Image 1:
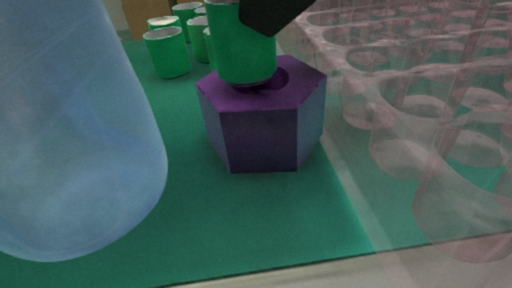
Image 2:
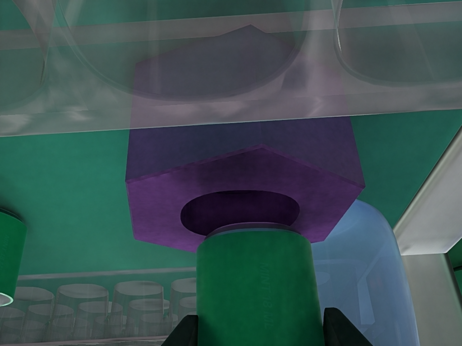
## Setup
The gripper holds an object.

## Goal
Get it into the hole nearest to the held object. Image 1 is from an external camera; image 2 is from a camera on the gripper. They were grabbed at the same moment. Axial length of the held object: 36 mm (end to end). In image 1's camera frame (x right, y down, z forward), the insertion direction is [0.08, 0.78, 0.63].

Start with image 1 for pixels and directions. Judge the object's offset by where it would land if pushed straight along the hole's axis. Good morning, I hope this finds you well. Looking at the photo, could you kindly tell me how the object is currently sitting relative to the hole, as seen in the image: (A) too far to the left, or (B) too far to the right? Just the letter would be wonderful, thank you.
A
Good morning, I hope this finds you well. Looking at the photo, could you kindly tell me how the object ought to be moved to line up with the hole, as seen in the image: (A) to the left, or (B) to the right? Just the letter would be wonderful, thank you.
B
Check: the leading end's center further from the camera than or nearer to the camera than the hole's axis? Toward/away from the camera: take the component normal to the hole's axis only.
nearer
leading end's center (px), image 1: (248, 75)
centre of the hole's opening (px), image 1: (259, 78)
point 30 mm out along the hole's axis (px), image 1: (254, 14)
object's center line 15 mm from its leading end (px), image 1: (244, 44)
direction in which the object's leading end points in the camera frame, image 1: [0.09, 0.77, 0.63]
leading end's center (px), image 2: (252, 236)
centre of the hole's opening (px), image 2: (239, 216)
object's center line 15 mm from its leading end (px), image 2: (256, 291)
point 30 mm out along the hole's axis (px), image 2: (246, 333)
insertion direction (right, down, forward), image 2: [-0.04, -0.86, 0.52]
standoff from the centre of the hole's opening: 4 mm
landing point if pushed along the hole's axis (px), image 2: (251, 224)
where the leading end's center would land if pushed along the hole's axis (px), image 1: (248, 82)
